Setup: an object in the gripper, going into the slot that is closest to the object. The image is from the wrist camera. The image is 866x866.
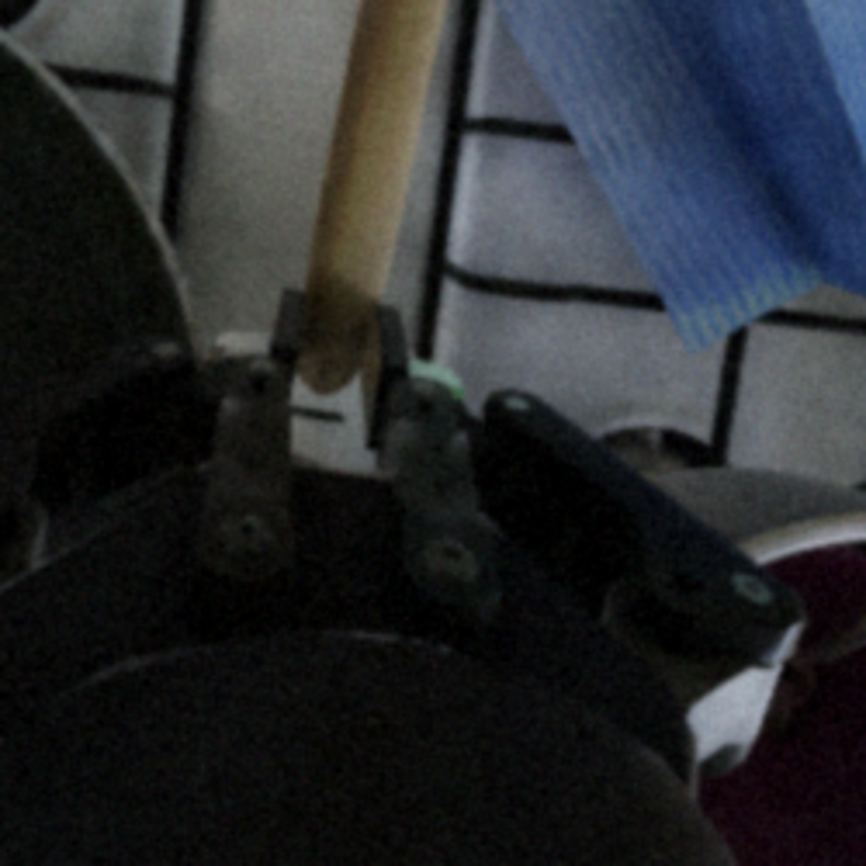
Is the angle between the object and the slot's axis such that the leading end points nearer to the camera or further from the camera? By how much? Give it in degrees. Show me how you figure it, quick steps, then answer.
If it were straight, the object would be seen about 70° from end-on
It's seen about 49° from end-on
Its tail end leans 70 - 49 = 21° nearer to the camera, so its leading end points further from the camera
=> 21° further
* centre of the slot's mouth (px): (308, 413)
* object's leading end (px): (322, 388)
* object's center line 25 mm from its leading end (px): (336, 315)
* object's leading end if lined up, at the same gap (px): (314, 384)
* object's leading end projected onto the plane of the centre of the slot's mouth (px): (316, 417)
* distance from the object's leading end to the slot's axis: 3.2 mm
